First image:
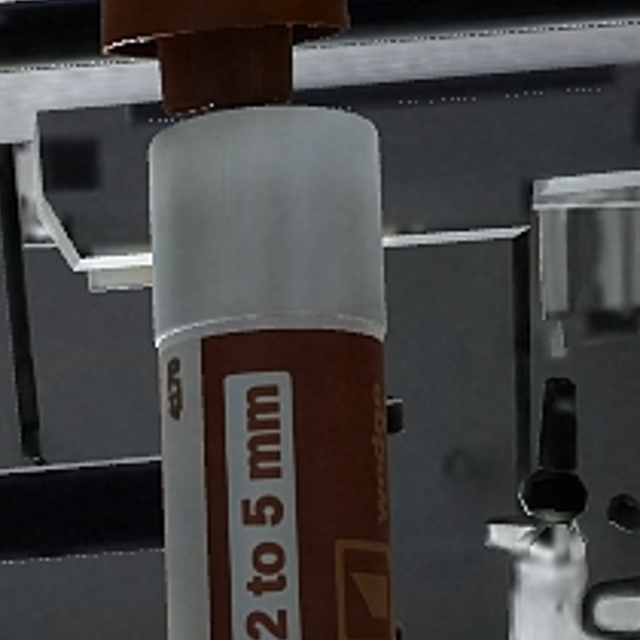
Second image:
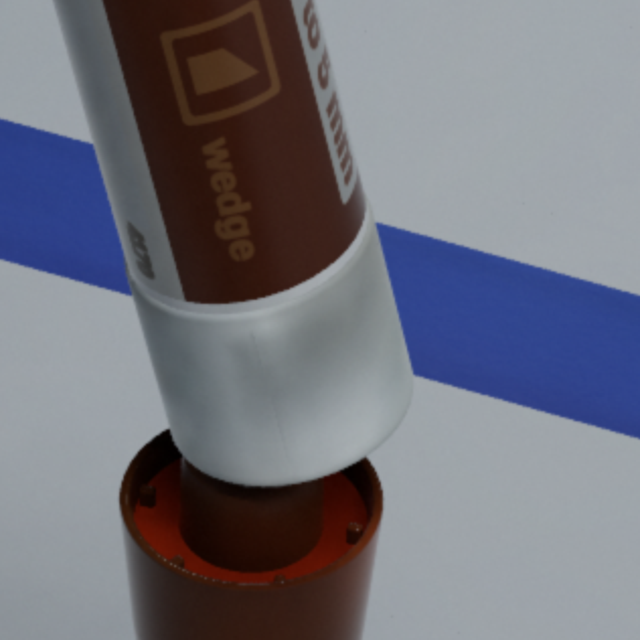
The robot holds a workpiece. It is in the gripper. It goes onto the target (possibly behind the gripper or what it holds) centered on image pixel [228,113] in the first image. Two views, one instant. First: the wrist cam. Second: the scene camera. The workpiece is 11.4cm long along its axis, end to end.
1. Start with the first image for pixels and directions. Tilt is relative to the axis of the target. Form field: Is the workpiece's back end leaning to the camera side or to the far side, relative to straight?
The back end leans 12.9° to the camera side.
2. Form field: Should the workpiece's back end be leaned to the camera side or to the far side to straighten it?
The back end should be leaned 12.9° to the far side.
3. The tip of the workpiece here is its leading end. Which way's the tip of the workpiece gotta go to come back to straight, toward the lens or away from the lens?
Toward
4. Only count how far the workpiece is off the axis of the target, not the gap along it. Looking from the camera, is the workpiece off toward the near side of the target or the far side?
Far side
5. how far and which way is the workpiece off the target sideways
2.5 mm right
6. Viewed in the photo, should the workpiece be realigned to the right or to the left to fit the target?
Left
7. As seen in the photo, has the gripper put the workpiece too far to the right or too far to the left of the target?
It has put it too far to the right.
